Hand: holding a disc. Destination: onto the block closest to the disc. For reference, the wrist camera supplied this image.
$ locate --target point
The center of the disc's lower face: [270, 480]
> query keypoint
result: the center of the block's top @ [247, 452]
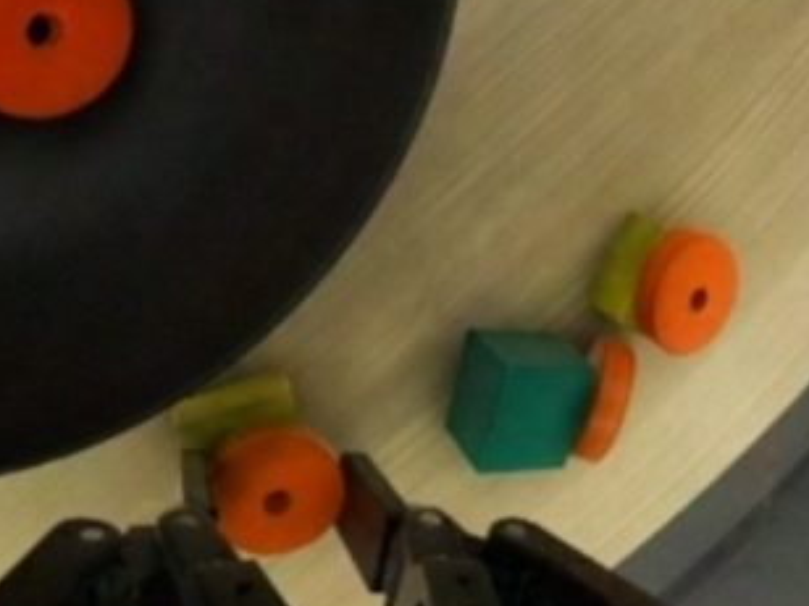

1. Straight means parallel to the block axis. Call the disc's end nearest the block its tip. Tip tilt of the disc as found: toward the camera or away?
As found, the tip is tilted 5° away from the camera.
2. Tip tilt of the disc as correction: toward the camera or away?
As correction, the tip should be tilted 5° toward the camera.
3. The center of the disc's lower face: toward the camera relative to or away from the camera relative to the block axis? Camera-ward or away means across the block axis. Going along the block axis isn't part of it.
away
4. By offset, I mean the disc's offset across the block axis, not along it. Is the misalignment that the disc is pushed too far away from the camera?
Yes
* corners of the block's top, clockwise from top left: [172, 425], [291, 387], [315, 476], [208, 509]
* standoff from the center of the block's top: 3.8 mm
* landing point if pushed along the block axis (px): [268, 472]
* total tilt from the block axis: 5 degrees
